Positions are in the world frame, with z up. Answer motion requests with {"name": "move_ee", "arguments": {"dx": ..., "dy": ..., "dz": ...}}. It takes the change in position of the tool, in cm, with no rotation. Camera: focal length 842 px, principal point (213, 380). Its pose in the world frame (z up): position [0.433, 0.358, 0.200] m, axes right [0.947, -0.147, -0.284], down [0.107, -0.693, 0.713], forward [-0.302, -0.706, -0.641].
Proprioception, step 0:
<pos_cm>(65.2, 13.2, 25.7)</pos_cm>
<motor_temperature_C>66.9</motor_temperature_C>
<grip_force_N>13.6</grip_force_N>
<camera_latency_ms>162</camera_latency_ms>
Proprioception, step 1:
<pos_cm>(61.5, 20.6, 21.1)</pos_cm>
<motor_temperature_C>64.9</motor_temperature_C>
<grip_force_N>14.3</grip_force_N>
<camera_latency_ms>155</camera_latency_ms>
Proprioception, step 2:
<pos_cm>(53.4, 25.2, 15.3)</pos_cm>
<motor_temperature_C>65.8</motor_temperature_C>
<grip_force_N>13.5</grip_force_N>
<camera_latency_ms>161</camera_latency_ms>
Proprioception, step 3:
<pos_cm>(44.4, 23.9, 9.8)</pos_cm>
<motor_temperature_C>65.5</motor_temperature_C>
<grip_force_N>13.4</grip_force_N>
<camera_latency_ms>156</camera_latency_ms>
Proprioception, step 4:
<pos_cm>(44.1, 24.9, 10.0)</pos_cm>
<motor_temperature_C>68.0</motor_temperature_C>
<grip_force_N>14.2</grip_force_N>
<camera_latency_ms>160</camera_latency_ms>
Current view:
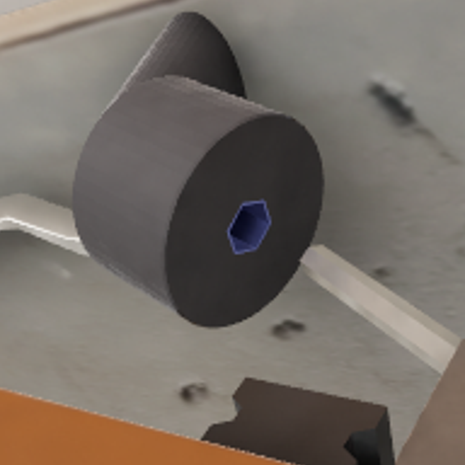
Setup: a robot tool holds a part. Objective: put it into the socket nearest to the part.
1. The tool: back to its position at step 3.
{"name": "move_ee", "arguments": {"dx": 0.3, "dy": -1.0, "dz": -0.2}}
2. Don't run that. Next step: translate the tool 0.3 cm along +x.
{"name": "move_ee", "arguments": {"dx": 0.3, "dy": 0.0, "dz": 0.0}}
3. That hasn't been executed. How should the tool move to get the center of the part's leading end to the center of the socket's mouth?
{"name": "move_ee", "arguments": {"dx": -1.4, "dy": 0.6, "dz": -0.2}}
